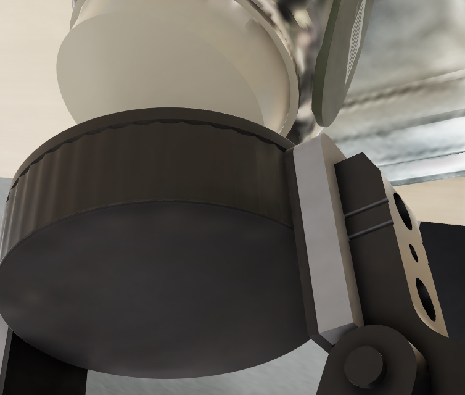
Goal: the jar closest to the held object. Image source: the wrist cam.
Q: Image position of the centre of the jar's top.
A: [156, 110]

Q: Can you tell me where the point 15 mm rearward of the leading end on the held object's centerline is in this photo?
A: [167, 285]

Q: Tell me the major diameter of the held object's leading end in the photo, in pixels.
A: 321 px

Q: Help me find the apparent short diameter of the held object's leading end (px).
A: 195 px

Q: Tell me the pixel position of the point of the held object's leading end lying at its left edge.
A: [9, 184]

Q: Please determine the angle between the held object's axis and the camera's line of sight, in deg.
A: 53 degrees

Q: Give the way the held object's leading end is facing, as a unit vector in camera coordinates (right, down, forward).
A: [0.01, -0.78, 0.62]

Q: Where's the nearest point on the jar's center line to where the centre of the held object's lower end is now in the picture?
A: [90, 215]

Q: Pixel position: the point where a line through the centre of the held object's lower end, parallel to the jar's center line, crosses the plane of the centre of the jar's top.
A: [228, 107]

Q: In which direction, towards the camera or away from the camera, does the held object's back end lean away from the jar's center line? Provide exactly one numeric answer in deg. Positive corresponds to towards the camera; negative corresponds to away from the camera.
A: 9

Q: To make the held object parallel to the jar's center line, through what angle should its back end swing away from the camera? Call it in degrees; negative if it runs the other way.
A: 9

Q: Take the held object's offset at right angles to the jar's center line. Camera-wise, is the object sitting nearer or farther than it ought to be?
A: nearer

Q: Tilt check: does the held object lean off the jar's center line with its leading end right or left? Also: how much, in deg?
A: left, 22 degrees

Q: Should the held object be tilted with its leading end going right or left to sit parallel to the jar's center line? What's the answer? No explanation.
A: right
